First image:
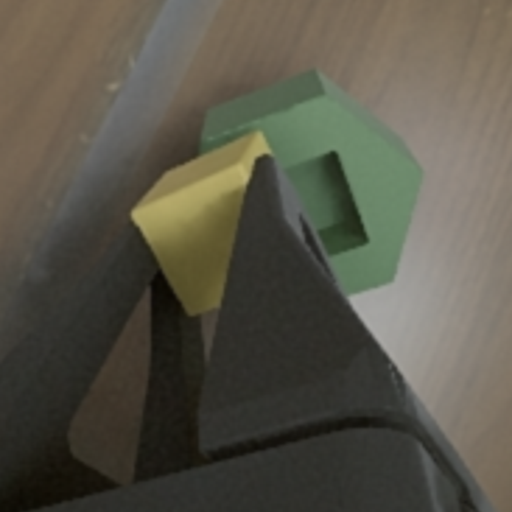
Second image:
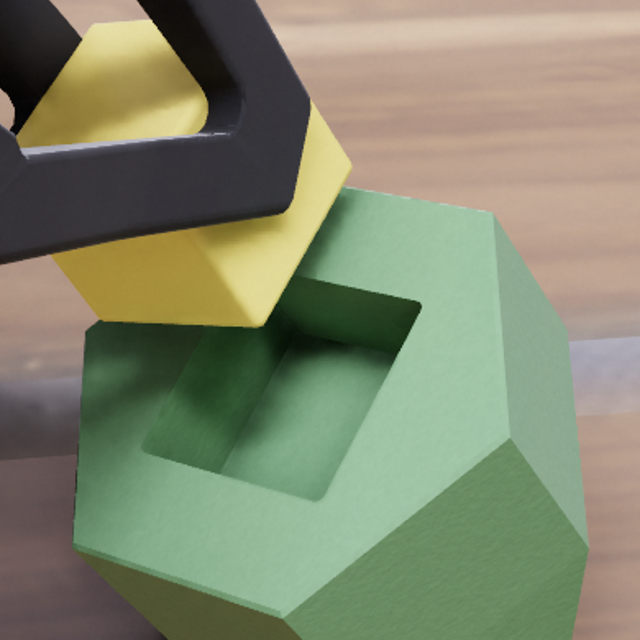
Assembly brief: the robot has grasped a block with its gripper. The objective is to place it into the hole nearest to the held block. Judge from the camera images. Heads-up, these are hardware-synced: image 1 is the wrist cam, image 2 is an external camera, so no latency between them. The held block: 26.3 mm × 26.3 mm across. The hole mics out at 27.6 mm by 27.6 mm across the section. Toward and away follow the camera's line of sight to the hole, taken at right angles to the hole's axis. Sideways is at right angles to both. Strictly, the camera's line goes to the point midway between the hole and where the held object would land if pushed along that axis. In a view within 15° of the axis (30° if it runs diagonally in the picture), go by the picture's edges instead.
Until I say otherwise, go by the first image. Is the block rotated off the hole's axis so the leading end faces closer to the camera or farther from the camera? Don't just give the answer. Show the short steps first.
Leading end at [236, 198]
20 mm back along its center line: [219, 232]
If it were straight, that would be at [234, 239]
The difference has a component of 6.9 px closer to the camera
At about 4.2 px/mm, that's 6.9 / 4.2 = 1.6 mm
Its rear end leans asin(1.6 / 20) = 5° that way, so its leading end points farther from the camera
So: Farther
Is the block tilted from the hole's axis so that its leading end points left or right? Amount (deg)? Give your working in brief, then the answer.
Leading end at [236, 198]
20 mm back along its center line: [219, 232]
If it were straight, that would be at [234, 239]
The difference has a component of 14.2 px left
At about 4.74 px/mm, that's 14.2 / 4.74 = 3.0 mm
Its rear end leans asin(3.0 / 20) = 9° that way, so its leading end points right
So: 9° right
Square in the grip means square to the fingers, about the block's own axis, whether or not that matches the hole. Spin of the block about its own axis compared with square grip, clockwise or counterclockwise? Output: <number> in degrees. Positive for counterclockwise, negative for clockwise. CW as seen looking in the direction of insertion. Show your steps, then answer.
Across its leading end, its midline runs from [211, 150] to [260, 244]
Square in the fingers, that would run from [212, 150] to [259, 245]
So it's rolled about 1° counterclockwise
So: +1
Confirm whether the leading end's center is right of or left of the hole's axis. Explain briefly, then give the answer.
Leading end at [236, 198], hole at [301, 216]
Gap along the axis ≈ 5.7 mm
Pushed straight in, it lands at [237, 189]
Its miss has a component of 62.7 px left
Scale that way ≈ 3.99 px/mm
Offset = 62.7 / 3.99 = 15.7 mm
So: Left
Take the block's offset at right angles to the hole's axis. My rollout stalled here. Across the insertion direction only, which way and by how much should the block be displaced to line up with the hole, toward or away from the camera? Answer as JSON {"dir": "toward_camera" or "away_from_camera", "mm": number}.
{"dir": "away_from_camera", "mm": 8.6}
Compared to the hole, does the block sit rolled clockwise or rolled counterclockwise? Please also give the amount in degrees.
6° counterclockwise
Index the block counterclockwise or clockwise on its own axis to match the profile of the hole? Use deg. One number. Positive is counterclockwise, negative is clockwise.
-6
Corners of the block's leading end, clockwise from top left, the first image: [164, 172], [260, 128], [309, 225], [214, 263]
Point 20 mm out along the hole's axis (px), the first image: [308, 256]
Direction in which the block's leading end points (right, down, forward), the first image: [0.17, -0.32, 0.93]
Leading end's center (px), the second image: [227, 246]
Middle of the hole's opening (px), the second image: [279, 377]
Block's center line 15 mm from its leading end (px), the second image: [167, 160]
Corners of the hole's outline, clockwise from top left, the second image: [242, 264], [425, 302], [320, 503], [138, 451]
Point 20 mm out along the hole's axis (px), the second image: [203, 285]
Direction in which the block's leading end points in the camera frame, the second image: [0.48, 0.66, 0.58]
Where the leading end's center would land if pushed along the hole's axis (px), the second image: [248, 271]
